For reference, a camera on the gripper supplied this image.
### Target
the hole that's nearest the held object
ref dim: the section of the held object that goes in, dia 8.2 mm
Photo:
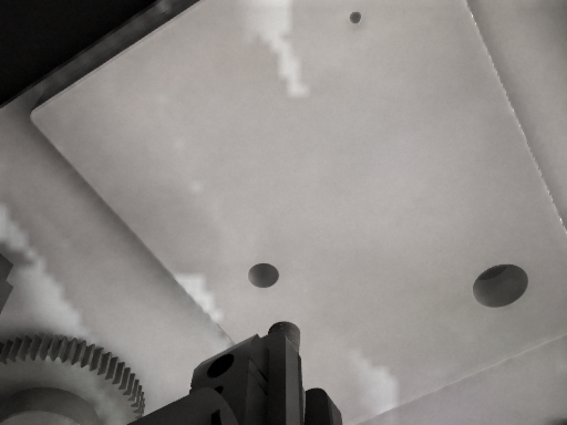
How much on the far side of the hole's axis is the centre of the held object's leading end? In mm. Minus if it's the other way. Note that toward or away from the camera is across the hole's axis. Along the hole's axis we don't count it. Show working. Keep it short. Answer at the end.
Leading end at [284, 333], hole at [263, 275]
Gap along the axis ≈ 29.7 mm
Pushed straight in, it lands at [279, 262]
Its miss has a component of 12.1 px closer to the camera
Scale that way ≈ 2.7 px/mm
Offset = 12.1 / 2.7 = 4.5 mm
=> -4.5
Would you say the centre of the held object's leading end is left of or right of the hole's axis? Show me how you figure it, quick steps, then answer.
Leading end at [284, 333], hole at [263, 275]
Gap along the axis ≈ 29.7 mm
Pushed straight in, it lands at [279, 262]
Its miss has a component of 16.7 px right
Scale that way ≈ 3.4 px/mm
Offset = 16.7 / 3.4 = 4.9 mm
=> right
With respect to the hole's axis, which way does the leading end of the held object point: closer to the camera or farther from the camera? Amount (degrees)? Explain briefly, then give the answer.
If it were straight, the held object would be seen about 43° from end-on
It's seen about 41° from end-on
Its tail end leans 43 - 41 = 2° closer to the camera, so its leading end points farther from the camera
=> farther, 2°
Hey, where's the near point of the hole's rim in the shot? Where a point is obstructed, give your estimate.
[262, 263]
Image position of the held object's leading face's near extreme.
[283, 320]
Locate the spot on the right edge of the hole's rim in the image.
[278, 275]
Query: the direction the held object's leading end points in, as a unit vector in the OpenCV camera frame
[0.08, -0.50, 0.86]
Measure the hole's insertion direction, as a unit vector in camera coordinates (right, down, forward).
[-0.05, -0.54, 0.84]
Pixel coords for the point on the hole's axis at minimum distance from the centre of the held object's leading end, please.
[265, 347]
